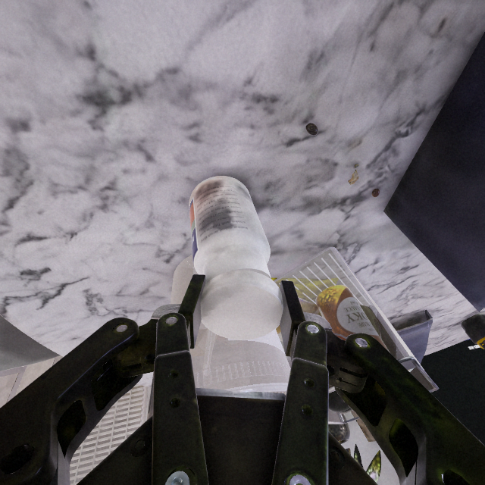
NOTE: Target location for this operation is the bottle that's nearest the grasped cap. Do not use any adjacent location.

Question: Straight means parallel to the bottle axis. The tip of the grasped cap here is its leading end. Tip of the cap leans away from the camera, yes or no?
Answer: Yes

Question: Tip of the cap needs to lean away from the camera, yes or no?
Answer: No

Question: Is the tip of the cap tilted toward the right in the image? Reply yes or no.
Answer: yes
